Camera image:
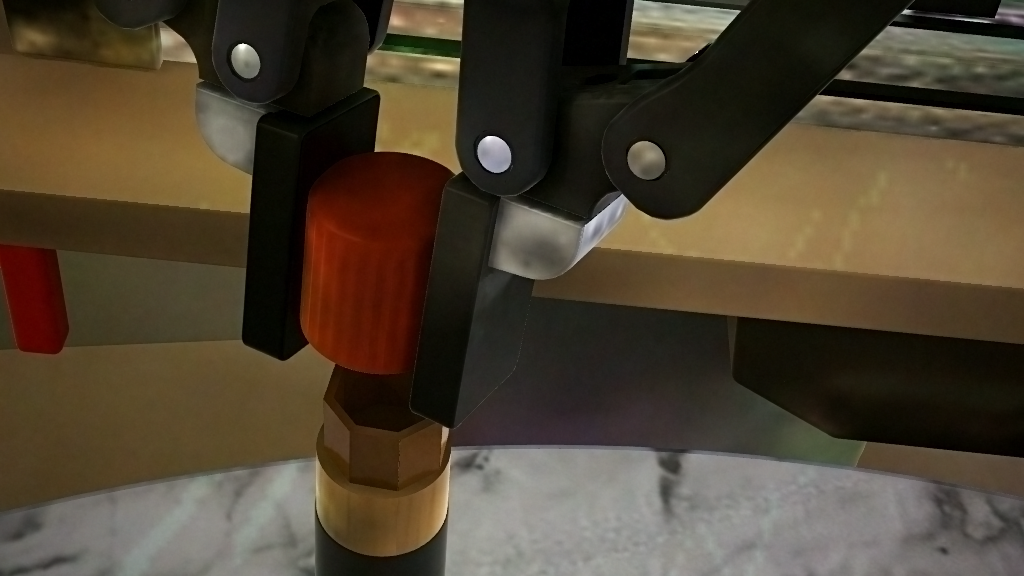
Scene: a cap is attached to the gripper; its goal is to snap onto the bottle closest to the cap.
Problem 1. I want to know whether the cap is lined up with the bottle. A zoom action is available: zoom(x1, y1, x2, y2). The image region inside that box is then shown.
zoom(170, 100, 590, 520)
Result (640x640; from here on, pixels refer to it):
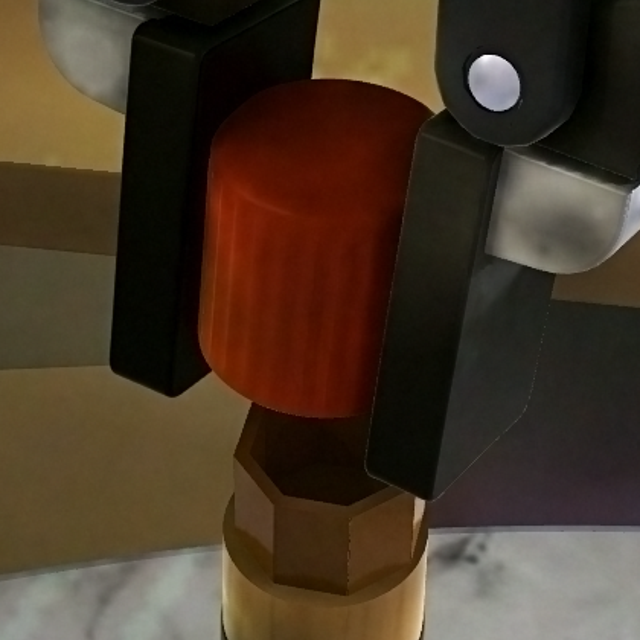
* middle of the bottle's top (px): x=332, y=442
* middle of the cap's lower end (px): x=319, y=335
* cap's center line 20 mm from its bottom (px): x=328, y=163
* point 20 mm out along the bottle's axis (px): x=336, y=291
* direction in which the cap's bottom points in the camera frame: [-0.10, 0.77, 0.62]
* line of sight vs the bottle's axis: 42.3°
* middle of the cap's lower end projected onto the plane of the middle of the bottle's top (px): x=317, y=404
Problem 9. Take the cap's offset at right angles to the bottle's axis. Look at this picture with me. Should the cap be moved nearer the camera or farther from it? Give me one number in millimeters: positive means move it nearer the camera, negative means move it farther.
+5 mm
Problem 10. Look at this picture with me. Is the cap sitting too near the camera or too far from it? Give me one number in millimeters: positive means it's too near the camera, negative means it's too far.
-5 mm
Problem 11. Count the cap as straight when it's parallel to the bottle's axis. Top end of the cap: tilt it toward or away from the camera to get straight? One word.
toward
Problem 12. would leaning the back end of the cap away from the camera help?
no
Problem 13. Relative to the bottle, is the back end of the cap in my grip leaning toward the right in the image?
Yes
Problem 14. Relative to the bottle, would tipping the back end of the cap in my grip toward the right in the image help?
No
